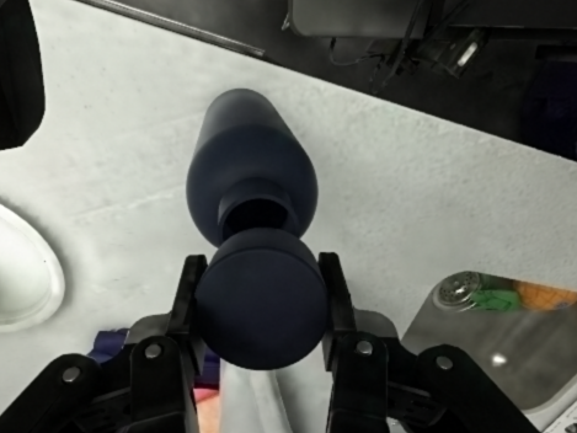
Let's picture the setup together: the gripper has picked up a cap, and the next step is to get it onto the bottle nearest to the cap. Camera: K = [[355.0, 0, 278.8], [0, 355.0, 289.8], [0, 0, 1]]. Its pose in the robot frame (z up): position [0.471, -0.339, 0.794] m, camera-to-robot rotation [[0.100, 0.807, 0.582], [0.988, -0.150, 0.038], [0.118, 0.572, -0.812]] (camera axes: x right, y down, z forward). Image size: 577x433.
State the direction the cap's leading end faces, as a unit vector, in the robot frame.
[0.23, 0.08, -0.97]

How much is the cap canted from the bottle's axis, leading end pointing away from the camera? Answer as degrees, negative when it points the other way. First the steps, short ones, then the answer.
Leading end at (264, 281)
20 mm back along its center line: (262, 303)
If it were straight, that would be at (269, 314)
The difference has a component of 11.1 px toward the camera
At about 2.37 px/mm, that's 11.1 / 2.37 = 4.7 mm
Its back end leans asin(4.7 / 20) = 14° that way, so its leading end points away from the camera
So: +14

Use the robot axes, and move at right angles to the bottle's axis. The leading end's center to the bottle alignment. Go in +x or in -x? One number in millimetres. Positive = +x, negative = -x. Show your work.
Move right ≈ 1.0 mm, along [-0.01, 1.00, 0.00]
Move away from the camera ≈ -5.0 mm, along [1.00, 0.01, 0.00]
x: 1.0 × -0.01 + -5.0 × 1.0 = -5.0 mm
So: -5.0

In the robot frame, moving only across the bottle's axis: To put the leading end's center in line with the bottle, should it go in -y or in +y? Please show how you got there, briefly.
Move right ≈ 1.0 mm, along [-0.01, 1.00, 0.00]
Move away from the camera ≈ -5.0 mm, along [1.00, 0.01, 0.00]
y: 1.0 × 1.0 + -5.0 × 0.01 = 1.0 mm
So: +y

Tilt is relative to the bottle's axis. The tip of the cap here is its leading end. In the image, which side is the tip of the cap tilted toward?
Right

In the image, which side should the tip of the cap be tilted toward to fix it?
Left

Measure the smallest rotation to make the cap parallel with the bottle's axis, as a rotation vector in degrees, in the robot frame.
[-5, 13, 0]

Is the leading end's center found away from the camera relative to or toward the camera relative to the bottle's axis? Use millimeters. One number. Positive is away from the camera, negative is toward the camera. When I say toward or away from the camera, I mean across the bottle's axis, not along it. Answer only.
+5.0

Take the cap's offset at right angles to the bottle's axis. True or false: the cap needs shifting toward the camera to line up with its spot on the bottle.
True

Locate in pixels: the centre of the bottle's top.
(259, 233)

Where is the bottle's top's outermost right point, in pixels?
(300, 227)

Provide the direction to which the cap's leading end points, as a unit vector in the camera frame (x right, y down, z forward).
[-0.01, -0.38, 0.93]

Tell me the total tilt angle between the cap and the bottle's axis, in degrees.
14°
